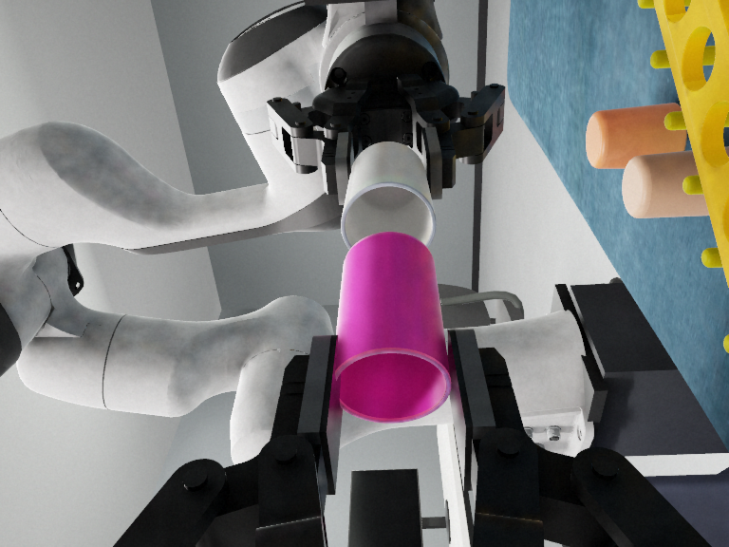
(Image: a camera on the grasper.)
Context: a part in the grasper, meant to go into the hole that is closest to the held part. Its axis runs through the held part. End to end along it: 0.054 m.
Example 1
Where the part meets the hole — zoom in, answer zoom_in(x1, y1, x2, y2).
zoom_in(220, 160, 580, 520)
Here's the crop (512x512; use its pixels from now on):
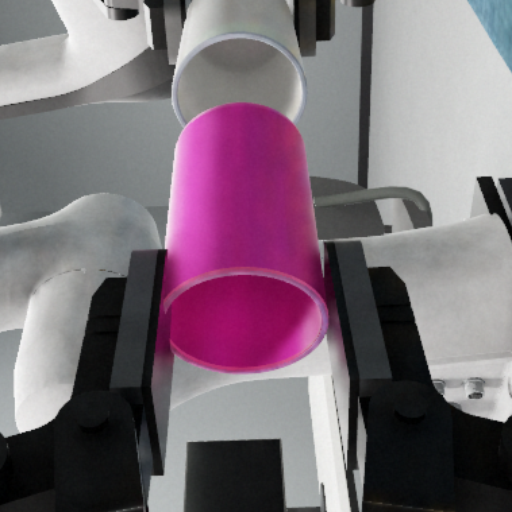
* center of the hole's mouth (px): [239, 95]
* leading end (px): [239, 143]
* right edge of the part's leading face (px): [298, 141]
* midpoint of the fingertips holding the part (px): [248, 302]
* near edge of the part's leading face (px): [237, 97]
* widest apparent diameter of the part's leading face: 118 px
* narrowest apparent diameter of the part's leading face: 88 px
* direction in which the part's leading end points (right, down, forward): [0.00, -0.68, 0.73]
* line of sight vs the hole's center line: 27°
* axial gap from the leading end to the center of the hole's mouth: 31 mm
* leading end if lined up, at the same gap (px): [242, 157]
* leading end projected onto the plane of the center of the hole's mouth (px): [237, 83]
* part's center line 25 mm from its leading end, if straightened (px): [242, 204]

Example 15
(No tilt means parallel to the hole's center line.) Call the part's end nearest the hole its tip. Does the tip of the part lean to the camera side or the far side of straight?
It leans to the camera side, by 11°.

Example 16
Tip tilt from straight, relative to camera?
11° toward the camera.

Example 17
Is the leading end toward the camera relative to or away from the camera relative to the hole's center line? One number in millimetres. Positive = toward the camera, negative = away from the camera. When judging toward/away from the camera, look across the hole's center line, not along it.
4

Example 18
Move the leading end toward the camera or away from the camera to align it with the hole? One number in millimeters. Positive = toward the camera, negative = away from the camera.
-4
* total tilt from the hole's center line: 11°
